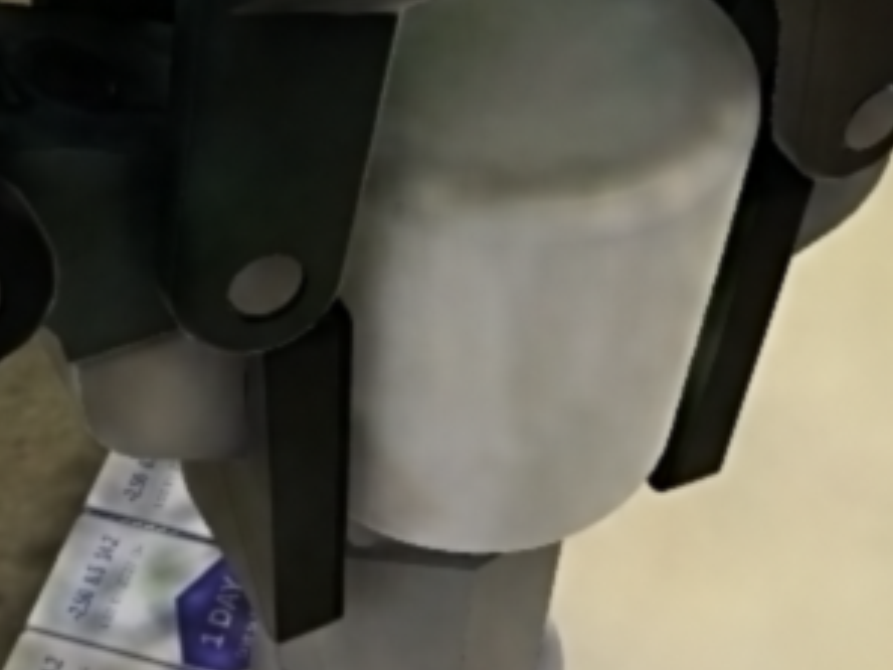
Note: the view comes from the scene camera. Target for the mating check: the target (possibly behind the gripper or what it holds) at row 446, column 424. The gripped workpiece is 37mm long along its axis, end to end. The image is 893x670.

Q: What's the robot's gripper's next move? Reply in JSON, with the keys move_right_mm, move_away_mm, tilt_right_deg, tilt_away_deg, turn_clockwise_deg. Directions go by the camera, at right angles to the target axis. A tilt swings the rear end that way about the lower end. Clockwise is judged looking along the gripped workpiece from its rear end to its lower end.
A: {"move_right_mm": -4.1, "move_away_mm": 1.6, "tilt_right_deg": 0, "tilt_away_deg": 1, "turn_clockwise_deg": 0}
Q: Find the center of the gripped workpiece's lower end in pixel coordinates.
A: (471, 408)
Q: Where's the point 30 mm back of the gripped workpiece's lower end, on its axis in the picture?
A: (502, 129)
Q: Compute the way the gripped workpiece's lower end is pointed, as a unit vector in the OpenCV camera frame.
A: [-0.09, 0.52, 0.85]
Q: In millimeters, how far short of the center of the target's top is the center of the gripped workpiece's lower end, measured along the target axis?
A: 7.5 mm
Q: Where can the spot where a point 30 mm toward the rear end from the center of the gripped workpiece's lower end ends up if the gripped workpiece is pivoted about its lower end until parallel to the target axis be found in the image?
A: (502, 125)
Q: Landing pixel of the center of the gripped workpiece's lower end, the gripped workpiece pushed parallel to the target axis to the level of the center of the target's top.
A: (466, 463)
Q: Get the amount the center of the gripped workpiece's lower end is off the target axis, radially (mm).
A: 4.4 mm
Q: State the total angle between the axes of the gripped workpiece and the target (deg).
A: 1 degree
